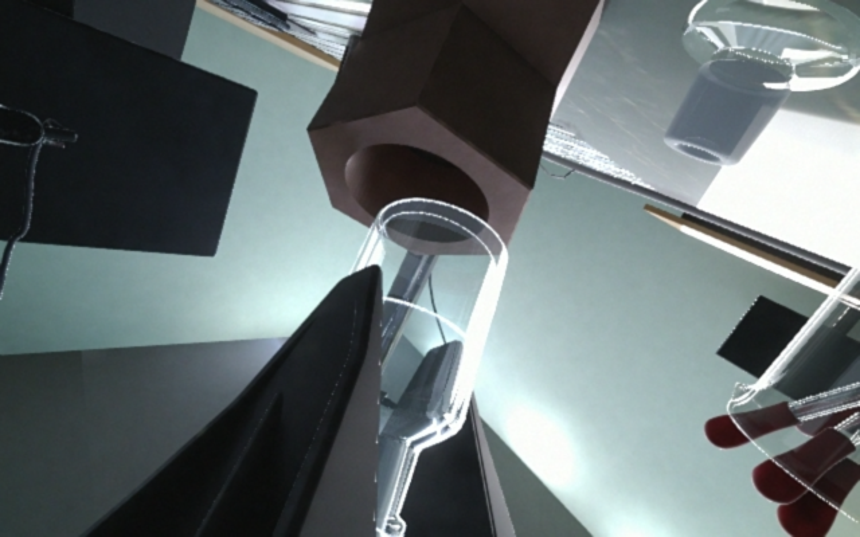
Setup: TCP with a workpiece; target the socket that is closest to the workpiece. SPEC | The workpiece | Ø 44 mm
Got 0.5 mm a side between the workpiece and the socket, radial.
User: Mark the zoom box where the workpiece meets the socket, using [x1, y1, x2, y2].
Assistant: [240, 97, 680, 537]
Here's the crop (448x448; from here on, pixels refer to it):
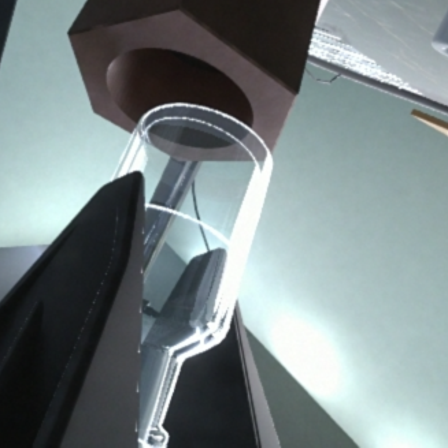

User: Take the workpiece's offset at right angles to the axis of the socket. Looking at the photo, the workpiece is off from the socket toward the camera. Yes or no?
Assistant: No

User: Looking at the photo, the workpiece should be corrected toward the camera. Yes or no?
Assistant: Yes
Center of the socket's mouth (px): (178, 105)
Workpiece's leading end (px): (205, 144)
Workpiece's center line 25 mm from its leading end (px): (179, 214)
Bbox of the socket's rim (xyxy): [106, 48, 253, 148]
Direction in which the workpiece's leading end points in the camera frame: [0.31, -0.85, 0.42]
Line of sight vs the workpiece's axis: 60°
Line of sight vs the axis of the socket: 56°
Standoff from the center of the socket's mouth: 3.2 mm
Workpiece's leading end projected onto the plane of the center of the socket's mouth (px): (208, 136)
